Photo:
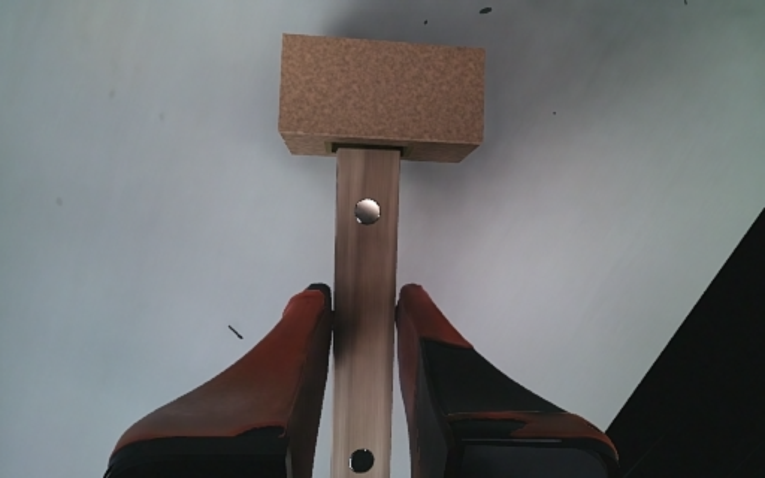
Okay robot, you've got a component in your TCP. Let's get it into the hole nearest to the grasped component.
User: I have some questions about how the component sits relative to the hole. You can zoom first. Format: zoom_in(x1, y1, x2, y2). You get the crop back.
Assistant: zoom_in(240, 100, 520, 380)
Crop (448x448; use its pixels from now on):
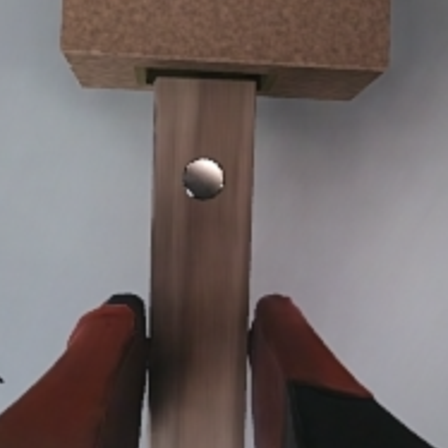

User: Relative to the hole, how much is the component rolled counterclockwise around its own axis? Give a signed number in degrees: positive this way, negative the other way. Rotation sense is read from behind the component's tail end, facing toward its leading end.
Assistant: -6

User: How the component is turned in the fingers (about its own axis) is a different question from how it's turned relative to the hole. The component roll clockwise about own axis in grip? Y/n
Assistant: yes

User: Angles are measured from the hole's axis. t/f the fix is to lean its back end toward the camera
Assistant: true

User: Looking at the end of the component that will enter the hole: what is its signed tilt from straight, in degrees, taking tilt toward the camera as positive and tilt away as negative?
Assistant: 7°

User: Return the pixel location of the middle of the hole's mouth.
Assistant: [205, 79]

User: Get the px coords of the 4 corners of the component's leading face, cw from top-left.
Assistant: [156, 74], [256, 80], [248, 84], [153, 80]

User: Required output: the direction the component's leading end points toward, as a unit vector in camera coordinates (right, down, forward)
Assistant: [0.03, -1.00, -0.08]

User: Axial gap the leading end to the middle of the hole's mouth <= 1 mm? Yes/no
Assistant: yes

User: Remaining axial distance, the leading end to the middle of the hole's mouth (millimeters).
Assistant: 1 mm

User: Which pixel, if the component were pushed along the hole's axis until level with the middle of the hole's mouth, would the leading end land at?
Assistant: [204, 74]
